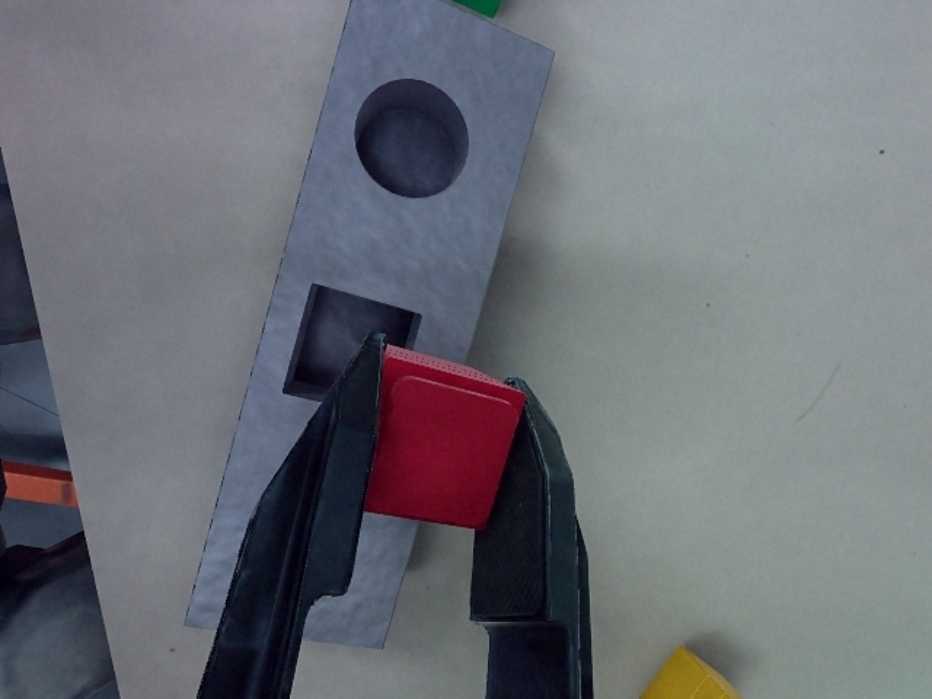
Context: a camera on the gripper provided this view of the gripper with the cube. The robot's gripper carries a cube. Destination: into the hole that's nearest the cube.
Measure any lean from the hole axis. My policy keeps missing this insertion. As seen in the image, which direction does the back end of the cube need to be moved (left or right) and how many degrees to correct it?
Left, 5.6 degrees
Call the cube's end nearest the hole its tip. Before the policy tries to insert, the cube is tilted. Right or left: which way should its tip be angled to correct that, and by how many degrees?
Right, 5.6 degrees
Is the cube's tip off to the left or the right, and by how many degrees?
The left, 5.6°
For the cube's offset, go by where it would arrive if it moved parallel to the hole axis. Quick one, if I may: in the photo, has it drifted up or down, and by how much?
Down, 14.5 mm
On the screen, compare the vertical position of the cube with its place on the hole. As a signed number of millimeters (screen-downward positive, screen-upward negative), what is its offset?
+14.5 mm
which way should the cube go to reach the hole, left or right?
left
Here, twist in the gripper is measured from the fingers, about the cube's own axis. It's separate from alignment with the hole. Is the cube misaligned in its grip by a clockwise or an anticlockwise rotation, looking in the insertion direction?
Anticlockwise
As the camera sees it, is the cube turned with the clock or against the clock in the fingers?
against
